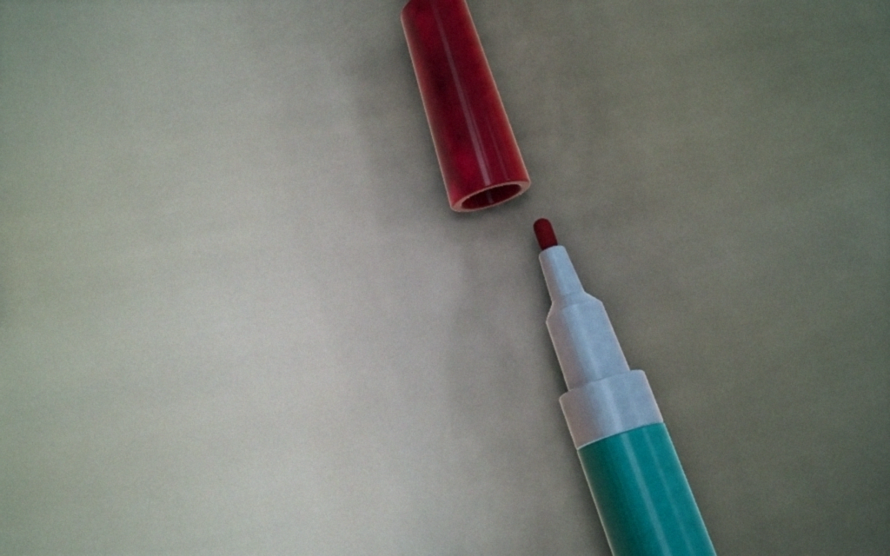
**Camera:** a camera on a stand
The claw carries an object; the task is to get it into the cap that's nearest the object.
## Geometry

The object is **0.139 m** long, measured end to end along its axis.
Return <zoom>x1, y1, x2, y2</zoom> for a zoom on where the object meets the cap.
<zoom>400, 90, 680, 370</zoom>
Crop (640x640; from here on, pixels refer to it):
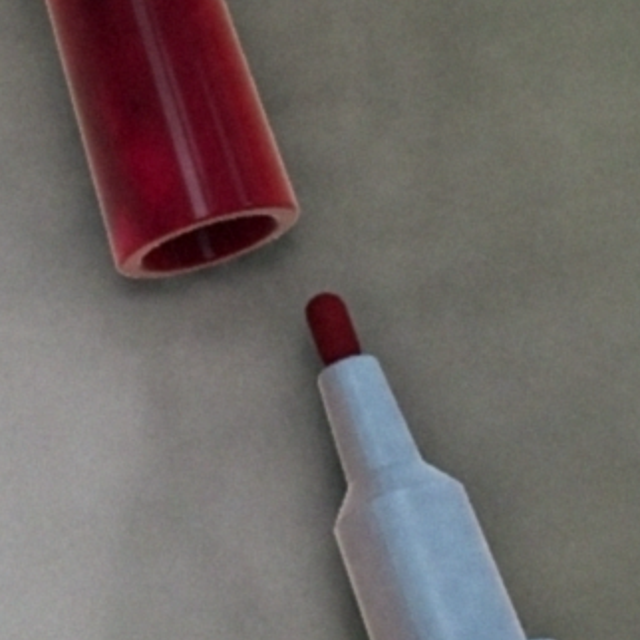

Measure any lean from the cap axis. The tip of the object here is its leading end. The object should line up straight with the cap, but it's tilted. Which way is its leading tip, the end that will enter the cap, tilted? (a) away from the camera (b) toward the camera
a

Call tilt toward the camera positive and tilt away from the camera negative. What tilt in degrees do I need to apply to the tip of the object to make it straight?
+11°

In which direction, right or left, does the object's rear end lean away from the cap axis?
right

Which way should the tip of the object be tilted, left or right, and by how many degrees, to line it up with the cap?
Right, 2 degrees

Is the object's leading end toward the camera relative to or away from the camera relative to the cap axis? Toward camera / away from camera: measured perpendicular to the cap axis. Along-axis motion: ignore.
toward
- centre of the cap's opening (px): (209, 243)
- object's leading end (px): (319, 296)
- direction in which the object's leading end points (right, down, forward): [-0.28, -0.90, 0.34]
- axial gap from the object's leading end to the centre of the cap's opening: 7.8 mm
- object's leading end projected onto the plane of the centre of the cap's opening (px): (293, 212)
